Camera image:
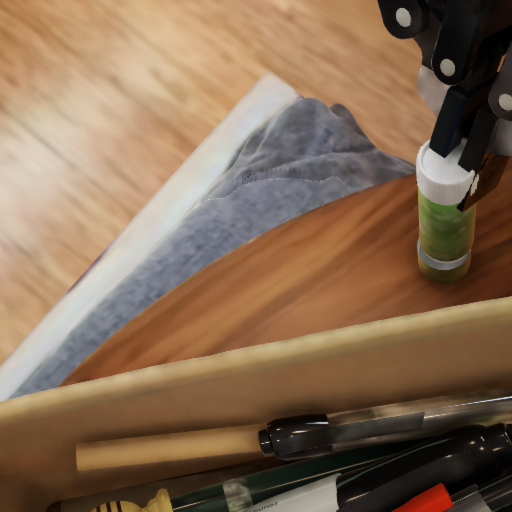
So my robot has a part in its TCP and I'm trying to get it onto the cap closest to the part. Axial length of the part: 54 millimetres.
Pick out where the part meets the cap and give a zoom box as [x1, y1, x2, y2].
[332, 110, 512, 290]
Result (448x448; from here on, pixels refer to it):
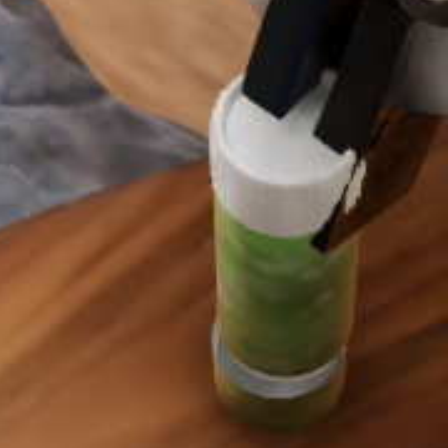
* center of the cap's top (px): [279, 351]
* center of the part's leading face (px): [284, 333]
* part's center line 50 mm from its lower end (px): [293, 140]
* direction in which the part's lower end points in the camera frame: [0.14, 0.46, 0.88]
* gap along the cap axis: 3.3 mm
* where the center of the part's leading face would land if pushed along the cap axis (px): [284, 342]
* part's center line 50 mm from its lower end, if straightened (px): [285, 164]
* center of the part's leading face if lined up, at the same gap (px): [279, 342]

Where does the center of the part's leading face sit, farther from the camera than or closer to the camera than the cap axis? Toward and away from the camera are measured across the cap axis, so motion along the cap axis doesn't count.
farther

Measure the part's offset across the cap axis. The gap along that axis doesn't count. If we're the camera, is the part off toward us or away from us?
away from us

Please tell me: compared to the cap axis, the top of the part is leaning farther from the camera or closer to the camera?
farther

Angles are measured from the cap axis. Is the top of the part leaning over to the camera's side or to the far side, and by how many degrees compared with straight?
To the far side, 3.9 degrees.
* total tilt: 4.1°
